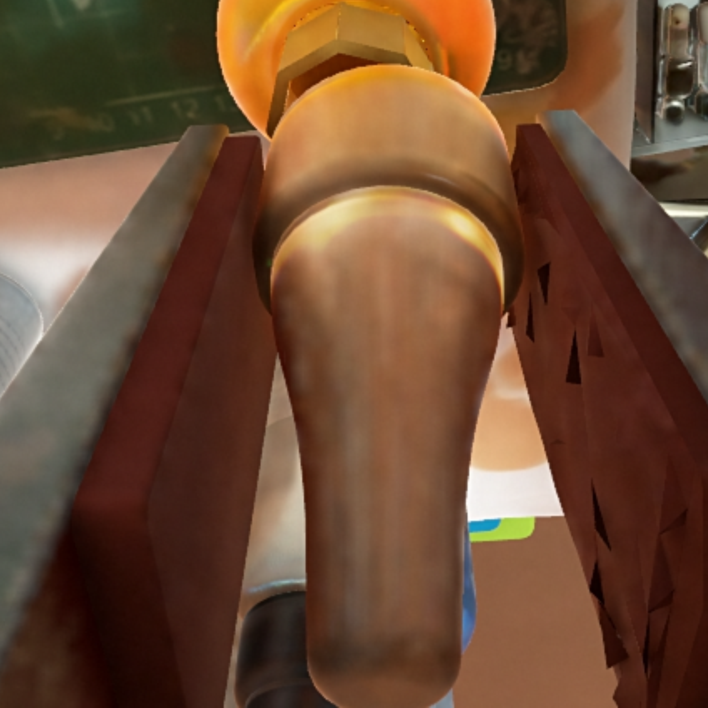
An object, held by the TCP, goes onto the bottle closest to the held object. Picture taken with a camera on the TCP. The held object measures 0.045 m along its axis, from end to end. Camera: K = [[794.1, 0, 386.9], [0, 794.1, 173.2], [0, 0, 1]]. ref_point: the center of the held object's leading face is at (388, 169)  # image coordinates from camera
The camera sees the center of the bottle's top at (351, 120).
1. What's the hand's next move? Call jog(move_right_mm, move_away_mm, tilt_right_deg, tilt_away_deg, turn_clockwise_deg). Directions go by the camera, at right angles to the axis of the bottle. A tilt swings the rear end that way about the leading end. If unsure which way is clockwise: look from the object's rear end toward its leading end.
jog(-3.7, -1.4, 1, -4, 0)

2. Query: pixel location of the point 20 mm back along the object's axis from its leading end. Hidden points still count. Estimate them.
(387, 323)

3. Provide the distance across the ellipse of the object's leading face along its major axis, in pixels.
239

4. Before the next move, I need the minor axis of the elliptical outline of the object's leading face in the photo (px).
195

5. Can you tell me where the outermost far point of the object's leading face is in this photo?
(384, 259)

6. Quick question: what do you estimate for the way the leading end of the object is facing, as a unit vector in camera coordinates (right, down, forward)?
[0.00, -0.58, 0.82]

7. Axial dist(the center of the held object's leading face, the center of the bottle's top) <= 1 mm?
no

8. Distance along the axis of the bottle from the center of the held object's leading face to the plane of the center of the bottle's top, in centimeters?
0.7 cm

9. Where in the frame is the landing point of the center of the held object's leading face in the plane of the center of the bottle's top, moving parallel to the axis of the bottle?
(387, 133)

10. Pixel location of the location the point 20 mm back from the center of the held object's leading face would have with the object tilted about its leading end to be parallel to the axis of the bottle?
(390, 307)

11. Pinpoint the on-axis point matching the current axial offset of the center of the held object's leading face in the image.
(349, 155)
